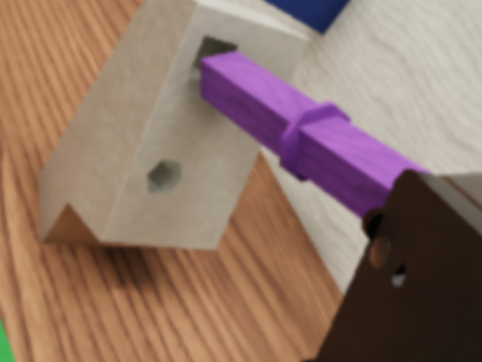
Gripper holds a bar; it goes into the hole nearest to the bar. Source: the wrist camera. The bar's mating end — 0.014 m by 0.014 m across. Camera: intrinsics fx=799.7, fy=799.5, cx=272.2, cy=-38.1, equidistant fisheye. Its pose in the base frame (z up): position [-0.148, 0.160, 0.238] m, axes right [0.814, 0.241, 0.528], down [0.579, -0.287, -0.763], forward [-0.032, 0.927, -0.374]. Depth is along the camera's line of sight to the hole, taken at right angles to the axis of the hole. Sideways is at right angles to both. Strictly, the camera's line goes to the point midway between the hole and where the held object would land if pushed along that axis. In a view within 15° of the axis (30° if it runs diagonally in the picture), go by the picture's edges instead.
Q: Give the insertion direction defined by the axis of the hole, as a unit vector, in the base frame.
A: [-0.66, 0.64, -0.39]

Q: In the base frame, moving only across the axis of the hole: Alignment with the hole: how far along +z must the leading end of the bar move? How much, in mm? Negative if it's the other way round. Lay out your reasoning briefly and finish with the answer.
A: Move down in the image ≈ -2.5 mm, along [0.02, -0.51, -0.86]
Move farther from the camera ≈ -2.3 mm, along [0.75, 0.58, -0.32]
z: -2.5 × -0.86 + -2.3 × -0.32 = 2.9 mm
So: 2.9

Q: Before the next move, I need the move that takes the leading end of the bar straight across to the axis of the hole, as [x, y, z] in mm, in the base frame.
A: [-1.8, -0.1, 2.9]

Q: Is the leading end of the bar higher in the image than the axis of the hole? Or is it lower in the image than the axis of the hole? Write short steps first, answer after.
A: Leading end at (218,74), hole at (213,61)
Gap along the axis ≈ 3.3 mm
Pushed straight in, it lands at (213,70)
Its miss has a component of 7.5 px down in the image
Scale that way ≈ 2.98 px/mm
Offset = 7.5 / 2.98 = 2.5 mm
So: lower

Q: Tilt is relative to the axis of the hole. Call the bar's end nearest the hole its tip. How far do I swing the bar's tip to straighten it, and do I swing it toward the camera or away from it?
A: 4°, toward the camera

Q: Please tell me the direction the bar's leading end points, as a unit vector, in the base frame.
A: [-0.61, 0.68, -0.41]

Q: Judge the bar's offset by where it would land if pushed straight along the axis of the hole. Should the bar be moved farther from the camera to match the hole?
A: No

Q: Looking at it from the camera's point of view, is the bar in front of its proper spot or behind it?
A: behind

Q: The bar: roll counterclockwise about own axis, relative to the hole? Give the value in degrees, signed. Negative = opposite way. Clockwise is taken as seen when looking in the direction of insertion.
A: 26

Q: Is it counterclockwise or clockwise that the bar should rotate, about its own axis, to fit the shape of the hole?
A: clockwise
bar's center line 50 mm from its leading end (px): (305,135)
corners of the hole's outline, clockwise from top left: (204,35), (238,45), (221,85), (187,77)
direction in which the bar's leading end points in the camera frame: [-0.55, -0.24, 0.80]
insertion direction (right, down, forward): [-0.59, -0.27, 0.76]
